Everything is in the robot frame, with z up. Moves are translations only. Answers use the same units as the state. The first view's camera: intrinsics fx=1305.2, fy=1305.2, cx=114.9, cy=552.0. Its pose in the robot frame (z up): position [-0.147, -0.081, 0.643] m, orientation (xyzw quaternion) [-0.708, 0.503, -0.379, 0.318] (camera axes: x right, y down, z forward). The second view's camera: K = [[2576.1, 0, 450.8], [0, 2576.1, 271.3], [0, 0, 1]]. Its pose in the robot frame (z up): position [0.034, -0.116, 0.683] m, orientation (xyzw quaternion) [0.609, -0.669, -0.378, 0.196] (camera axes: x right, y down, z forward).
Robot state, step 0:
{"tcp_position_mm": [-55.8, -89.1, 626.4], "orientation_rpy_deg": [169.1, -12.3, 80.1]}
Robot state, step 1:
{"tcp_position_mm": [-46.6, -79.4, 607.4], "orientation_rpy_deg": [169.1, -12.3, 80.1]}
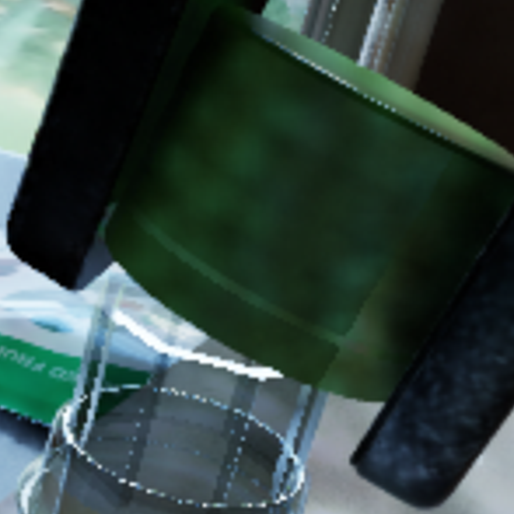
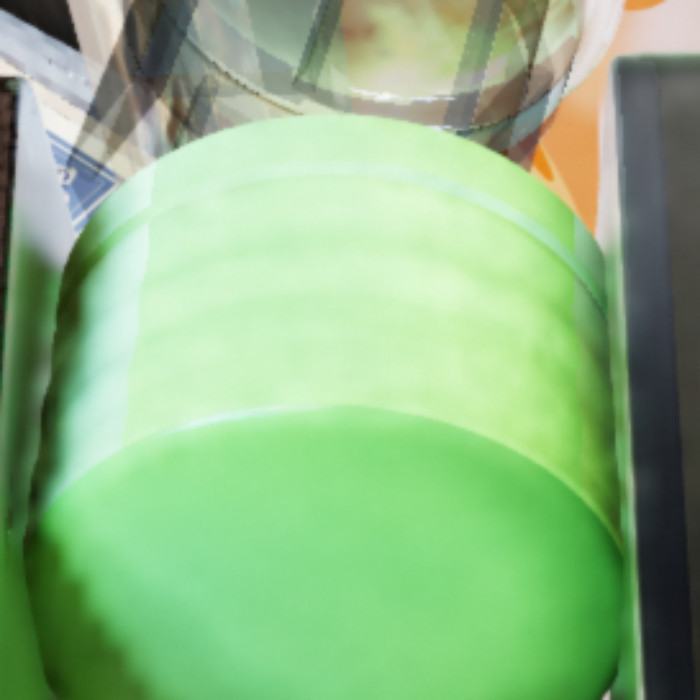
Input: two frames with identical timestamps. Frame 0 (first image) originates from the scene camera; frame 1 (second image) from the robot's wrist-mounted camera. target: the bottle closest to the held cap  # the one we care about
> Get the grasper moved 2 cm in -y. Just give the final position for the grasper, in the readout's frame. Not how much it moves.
[-46.6, -99.4, 607.4]
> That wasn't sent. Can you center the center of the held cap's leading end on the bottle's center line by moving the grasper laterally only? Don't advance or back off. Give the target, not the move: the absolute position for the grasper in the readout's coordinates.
[-42.8, -76.9, 607.4]
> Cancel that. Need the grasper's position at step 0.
[-55.8, -89.1, 626.4]
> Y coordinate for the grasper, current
-79.4
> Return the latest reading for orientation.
[169.1, -12.3, 80.1]
